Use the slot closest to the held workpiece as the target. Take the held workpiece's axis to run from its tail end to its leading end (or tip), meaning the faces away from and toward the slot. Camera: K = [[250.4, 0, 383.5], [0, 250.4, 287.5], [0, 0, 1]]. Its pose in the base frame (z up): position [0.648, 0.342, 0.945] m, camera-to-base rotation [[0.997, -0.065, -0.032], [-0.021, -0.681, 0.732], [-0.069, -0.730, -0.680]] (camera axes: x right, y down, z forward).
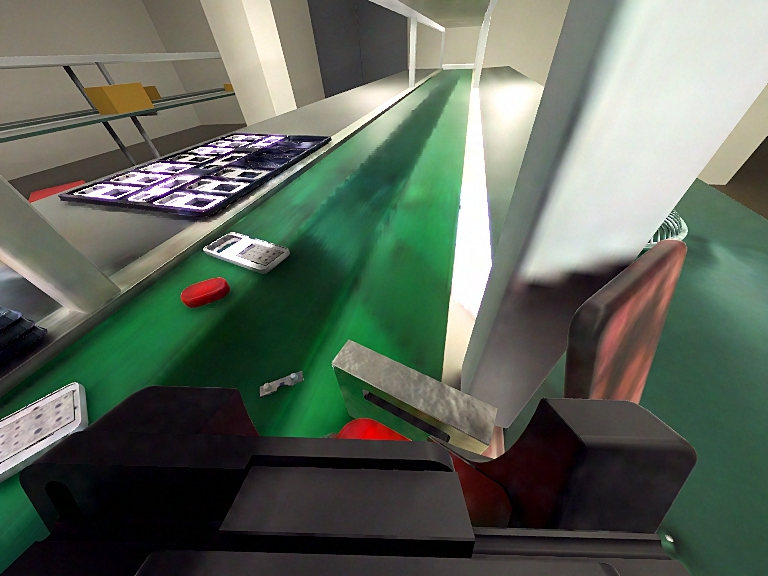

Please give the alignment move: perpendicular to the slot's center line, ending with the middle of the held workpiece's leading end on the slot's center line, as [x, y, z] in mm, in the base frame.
[-0.2, 0.1, -0.3]

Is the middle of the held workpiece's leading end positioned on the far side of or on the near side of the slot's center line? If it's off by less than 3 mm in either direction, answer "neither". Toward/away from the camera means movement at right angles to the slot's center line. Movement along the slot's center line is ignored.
neither

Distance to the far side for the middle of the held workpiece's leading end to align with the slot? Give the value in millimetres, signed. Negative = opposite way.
0.4

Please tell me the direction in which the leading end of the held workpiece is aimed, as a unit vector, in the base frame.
[0.45, 0.87, -0.21]

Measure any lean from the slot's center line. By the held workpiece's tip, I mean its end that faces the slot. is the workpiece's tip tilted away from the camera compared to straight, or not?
yes

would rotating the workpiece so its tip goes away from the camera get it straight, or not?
no
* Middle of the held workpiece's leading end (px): (394, 435)
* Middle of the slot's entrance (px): (403, 415)
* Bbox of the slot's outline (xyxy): [362, 390, 449, 442]
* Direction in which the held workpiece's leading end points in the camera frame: [0.45, -0.47, 0.76]
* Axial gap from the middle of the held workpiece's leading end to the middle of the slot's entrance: 12.5 mm
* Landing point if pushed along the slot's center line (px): (403, 415)
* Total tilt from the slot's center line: 12°
